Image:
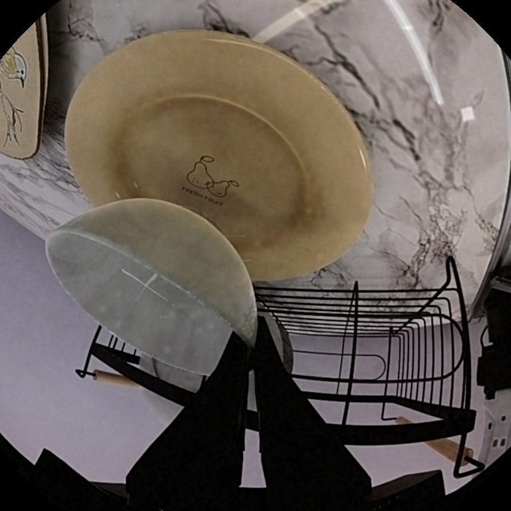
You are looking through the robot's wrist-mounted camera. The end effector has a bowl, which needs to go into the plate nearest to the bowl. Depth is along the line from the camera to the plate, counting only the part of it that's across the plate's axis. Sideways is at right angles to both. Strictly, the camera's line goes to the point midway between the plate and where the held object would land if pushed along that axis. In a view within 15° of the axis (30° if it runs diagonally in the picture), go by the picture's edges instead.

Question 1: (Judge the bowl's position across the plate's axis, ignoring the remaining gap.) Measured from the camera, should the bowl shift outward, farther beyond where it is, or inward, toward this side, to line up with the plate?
Inward
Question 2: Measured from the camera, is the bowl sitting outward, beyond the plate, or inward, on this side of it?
Outward
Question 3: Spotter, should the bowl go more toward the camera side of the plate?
Yes
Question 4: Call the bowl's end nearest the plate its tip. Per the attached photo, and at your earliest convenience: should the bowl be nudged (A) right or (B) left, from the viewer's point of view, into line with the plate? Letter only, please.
B
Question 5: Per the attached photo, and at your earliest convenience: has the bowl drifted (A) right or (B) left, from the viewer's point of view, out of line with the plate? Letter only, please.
A
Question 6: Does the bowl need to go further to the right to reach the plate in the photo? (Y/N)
N
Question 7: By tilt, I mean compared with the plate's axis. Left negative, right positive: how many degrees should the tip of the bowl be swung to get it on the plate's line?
-9°
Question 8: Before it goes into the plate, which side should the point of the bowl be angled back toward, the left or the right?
It should be angled back toward the left.
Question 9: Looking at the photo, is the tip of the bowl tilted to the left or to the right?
To the right.
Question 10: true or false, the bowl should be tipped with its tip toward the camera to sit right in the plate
true
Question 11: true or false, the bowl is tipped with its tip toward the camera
false
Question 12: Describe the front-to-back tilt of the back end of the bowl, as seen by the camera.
Leaning toward the camera
